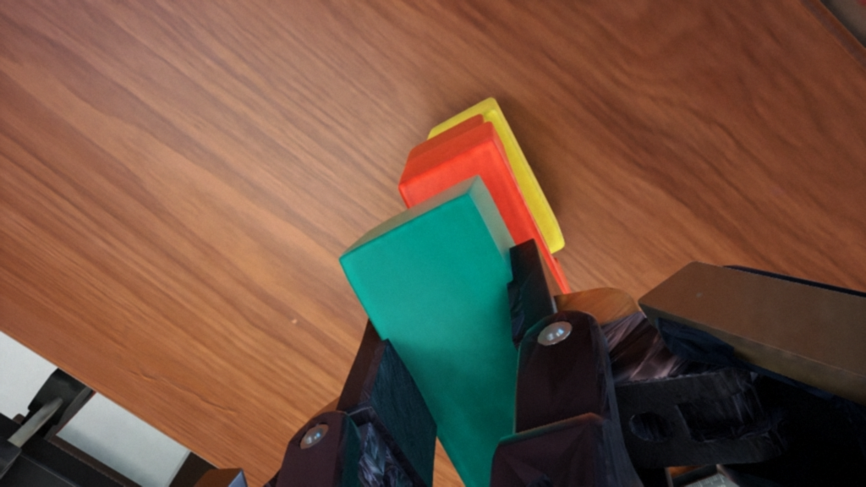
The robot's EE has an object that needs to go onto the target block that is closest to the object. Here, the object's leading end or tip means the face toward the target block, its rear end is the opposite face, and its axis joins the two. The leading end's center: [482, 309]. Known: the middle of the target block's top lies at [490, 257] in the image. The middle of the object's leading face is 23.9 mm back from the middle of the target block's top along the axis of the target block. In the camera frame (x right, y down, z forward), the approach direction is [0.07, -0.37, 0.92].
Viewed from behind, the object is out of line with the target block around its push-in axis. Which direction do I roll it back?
Clockwise
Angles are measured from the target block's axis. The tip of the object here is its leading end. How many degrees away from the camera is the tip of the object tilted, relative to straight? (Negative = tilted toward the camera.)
8°
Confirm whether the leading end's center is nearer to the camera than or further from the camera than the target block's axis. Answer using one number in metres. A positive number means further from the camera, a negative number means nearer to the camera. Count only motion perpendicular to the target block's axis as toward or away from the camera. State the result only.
0.003
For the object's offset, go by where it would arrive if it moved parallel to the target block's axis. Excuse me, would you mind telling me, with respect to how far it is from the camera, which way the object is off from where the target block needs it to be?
Too far from the camera
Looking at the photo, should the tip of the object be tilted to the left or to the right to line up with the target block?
To the left.
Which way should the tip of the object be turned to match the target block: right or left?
Left
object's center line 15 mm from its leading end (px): [478, 333]
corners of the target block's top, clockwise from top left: [392, 186], [494, 137], [582, 324], [487, 360]
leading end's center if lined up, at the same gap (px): [493, 297]
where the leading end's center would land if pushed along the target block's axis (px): [481, 268]
